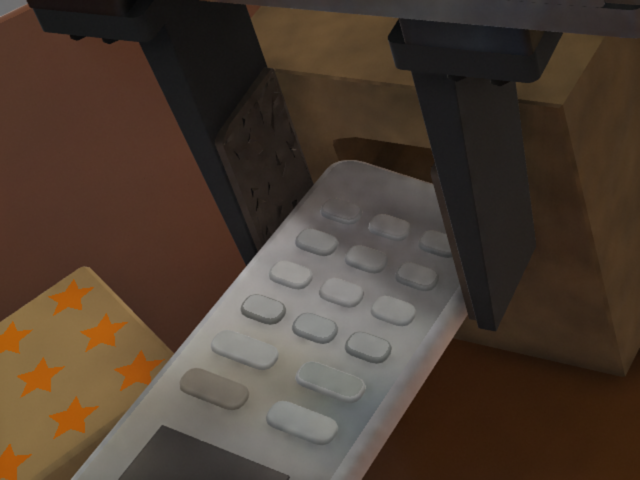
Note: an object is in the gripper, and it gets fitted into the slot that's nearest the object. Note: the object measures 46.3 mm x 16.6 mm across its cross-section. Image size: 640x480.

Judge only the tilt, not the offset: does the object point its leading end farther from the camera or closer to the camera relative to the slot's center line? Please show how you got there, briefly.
If it were straight, the object would be seen about 54° from end-on
It's seen about 42° from end-on
Its tail end leans 54 - 42 = 12° closer to the camera, so its leading end points farther from the camera
Answer: Farther

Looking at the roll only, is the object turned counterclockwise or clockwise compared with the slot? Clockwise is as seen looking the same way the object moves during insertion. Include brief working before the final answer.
Across its leading end, its midline runs from (347, 176) to (505, 227)
Matched to the slot, that would run from (348, 193) to (505, 209)
So it's rolled about 15° clockwise
Answer: Clockwise

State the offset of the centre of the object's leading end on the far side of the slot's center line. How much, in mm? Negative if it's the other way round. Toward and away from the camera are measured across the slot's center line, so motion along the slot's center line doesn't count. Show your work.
Leading end at (425, 201), slot at (428, 178)
Gap along the axis ≈ 3.5 mm
Pushed straight in, it lands at (431, 191)
Its miss has a component of 9.1 px farther from the camera
Scale that way ≈ 2.52 px/mm
Offset = 9.1 / 2.52 = 3.6 mm
Answer: 3.6

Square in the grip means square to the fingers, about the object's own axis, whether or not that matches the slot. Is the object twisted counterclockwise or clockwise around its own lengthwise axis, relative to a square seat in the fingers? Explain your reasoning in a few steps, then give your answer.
Across its leading end, its midline runs from (347, 176) to (505, 227)
Square in the fingers, that would run from (348, 190) to (506, 212)
So it's rolled about 12° clockwise
Answer: Clockwise

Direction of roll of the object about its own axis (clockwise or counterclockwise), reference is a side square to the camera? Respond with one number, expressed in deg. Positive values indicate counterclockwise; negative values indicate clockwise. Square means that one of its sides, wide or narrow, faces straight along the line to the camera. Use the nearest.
24

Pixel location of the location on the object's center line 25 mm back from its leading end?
(381, 261)

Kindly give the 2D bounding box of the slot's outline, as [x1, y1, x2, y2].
[334, 137, 525, 220]

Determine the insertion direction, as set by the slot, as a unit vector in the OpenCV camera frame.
[0.48, -0.69, 0.54]

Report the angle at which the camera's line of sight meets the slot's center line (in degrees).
53

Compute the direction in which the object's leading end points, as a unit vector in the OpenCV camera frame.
[0.44, -0.56, 0.70]

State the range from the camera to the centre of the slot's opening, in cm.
34.8 cm

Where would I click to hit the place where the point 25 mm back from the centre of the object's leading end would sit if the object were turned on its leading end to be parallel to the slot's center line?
(376, 275)

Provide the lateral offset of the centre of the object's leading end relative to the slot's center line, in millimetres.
4.3

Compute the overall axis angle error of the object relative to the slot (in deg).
13
